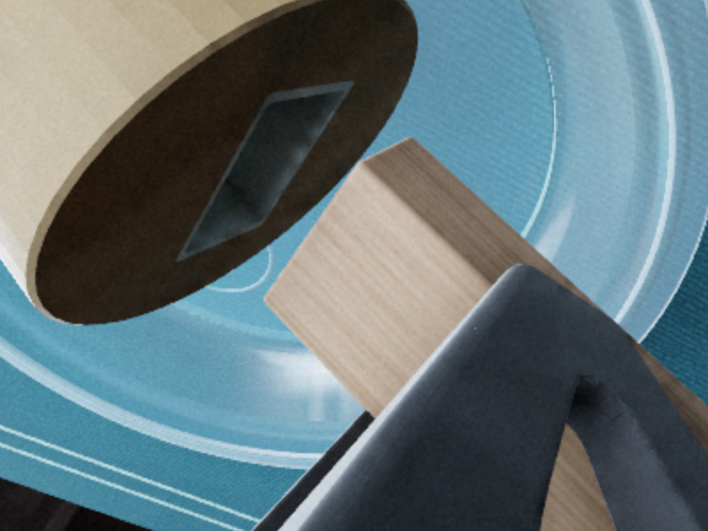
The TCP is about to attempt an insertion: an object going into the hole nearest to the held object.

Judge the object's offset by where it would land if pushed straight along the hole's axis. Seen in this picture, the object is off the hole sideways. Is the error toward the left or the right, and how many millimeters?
Toward the right, 2.9 mm

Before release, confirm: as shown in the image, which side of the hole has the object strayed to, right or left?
Right

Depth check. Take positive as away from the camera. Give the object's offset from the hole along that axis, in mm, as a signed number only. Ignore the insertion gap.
-3.6

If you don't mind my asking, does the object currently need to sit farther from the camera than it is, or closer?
farther

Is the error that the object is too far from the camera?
No

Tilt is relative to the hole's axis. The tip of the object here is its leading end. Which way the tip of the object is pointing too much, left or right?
It points too much to the left.

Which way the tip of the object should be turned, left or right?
It should be turned to the right.

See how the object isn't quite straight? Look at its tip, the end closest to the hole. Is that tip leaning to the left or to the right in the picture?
Left

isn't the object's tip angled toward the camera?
yes

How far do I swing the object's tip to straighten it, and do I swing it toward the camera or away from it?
3°, away from the camera
